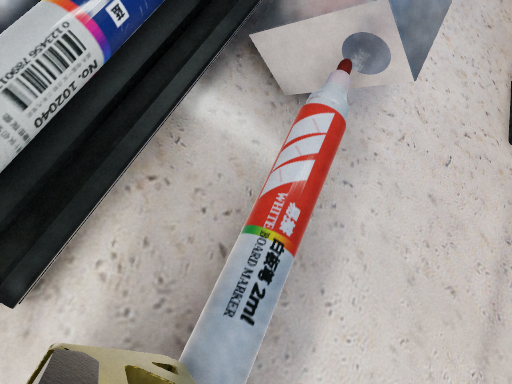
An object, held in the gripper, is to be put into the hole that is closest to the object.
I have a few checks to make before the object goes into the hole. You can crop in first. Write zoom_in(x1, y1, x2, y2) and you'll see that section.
zoom_in(250, 0, 470, 220)
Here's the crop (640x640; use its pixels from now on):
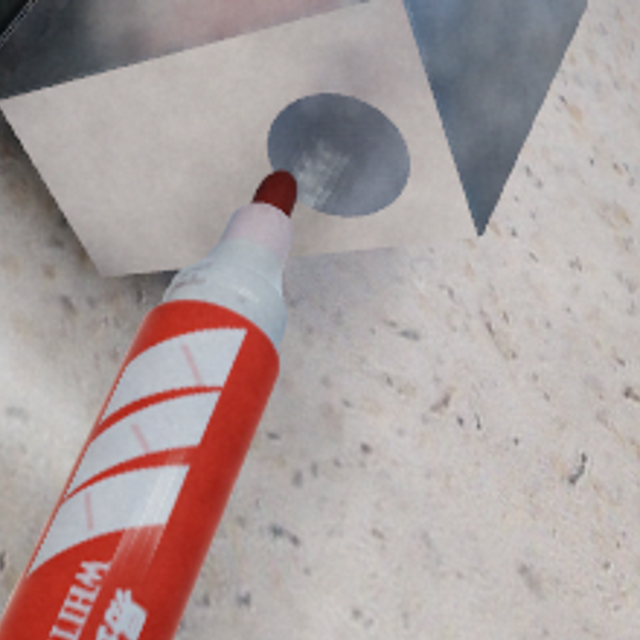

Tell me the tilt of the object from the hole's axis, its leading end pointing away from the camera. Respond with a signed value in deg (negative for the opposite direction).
0

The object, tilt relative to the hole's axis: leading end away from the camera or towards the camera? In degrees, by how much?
0°

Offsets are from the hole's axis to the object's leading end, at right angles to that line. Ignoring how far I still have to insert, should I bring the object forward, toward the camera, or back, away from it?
I should bring it forward.
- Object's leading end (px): (285, 175)
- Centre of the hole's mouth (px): (336, 158)
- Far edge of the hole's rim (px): (308, 206)
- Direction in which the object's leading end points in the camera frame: [0.40, -0.83, 0.39]
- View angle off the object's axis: 44°
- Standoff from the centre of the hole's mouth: 1.5 mm
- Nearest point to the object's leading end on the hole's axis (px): (331, 167)
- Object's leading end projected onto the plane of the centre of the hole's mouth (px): (290, 166)
